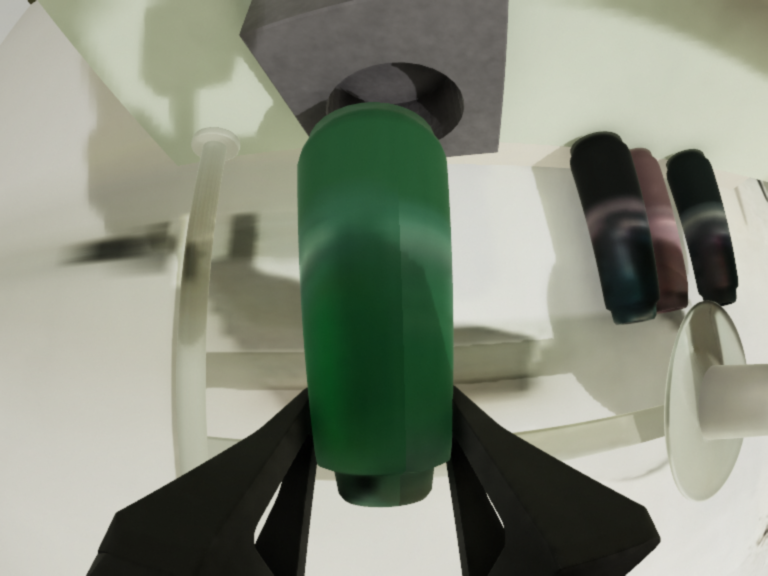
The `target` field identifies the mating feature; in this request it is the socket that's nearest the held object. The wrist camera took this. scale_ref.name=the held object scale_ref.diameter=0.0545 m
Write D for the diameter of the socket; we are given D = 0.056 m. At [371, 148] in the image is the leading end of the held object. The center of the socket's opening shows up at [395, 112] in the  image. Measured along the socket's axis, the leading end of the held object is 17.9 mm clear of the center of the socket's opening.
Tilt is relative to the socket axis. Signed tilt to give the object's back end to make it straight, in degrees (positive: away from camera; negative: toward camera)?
+5°
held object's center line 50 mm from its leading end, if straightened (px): [375, 273]
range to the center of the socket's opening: 15.5 cm
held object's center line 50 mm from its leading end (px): [375, 269]
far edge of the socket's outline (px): [395, 151]
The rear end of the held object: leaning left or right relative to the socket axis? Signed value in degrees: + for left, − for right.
0
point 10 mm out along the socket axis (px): [396, 131]
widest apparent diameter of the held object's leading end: 128 px
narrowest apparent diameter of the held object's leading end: 81 px
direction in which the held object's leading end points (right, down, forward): [-0.04, -0.95, 0.32]
